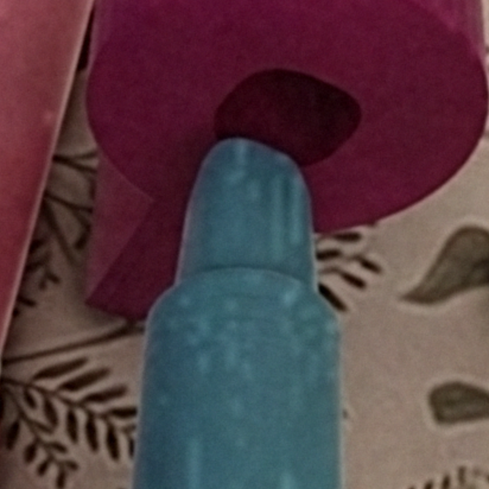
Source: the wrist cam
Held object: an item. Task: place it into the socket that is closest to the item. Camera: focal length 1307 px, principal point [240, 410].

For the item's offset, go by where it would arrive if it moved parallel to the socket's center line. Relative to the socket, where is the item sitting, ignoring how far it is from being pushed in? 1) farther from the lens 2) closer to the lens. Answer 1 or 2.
2
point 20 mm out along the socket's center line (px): [285, 206]

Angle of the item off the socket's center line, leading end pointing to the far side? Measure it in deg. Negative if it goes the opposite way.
+4.5
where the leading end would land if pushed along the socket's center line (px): [251, 102]
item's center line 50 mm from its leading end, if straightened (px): [242, 412]
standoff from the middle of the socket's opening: 15.2 mm
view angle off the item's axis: 47.3°
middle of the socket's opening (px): [286, 120]

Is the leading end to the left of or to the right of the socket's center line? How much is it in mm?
left, 6.6 mm

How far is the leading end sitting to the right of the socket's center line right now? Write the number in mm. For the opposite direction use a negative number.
-6.6
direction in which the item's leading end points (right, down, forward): [0.03, -0.85, 0.53]
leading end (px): [249, 167]
